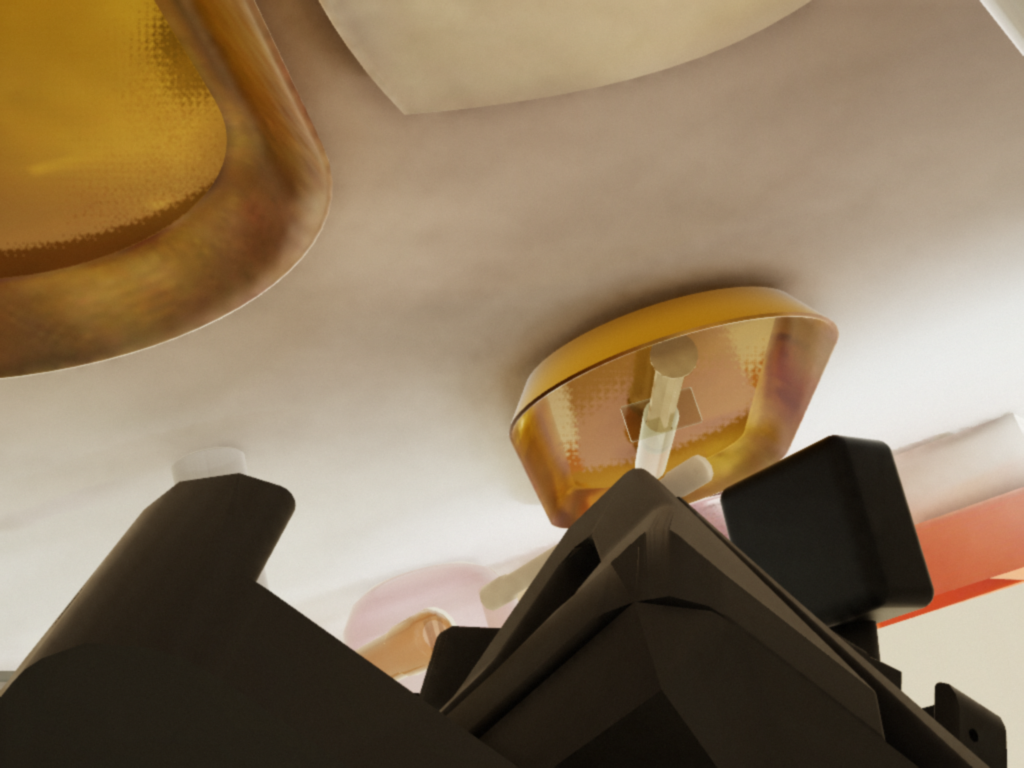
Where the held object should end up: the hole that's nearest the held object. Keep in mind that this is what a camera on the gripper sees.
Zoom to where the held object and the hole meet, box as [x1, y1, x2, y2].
[400, 520, 580, 700]
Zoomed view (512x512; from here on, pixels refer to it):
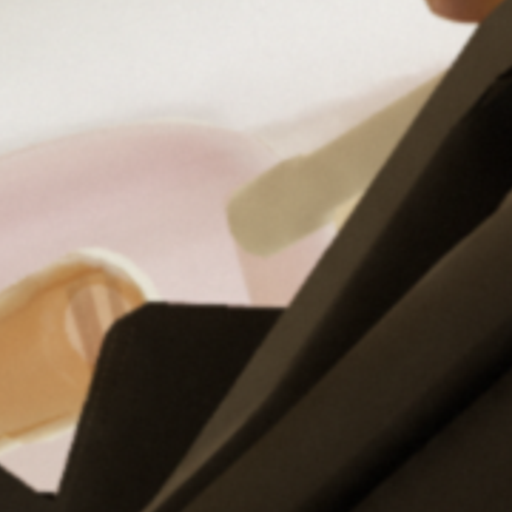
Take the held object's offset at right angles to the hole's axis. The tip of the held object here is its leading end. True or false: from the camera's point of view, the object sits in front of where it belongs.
False
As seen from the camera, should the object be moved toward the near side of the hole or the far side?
near
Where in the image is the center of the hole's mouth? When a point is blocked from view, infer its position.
(100, 327)
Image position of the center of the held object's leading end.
(256, 222)
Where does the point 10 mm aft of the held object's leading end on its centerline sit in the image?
(357, 160)
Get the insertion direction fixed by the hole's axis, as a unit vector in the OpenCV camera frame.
[-0.53, 0.46, 0.71]
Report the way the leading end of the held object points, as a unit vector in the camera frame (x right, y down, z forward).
[-0.54, 0.45, 0.71]
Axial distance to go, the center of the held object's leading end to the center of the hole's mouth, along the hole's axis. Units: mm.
15 mm
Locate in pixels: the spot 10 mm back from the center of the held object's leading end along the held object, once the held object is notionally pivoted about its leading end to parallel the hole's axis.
(356, 158)
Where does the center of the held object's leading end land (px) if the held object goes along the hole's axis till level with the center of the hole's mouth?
(123, 307)
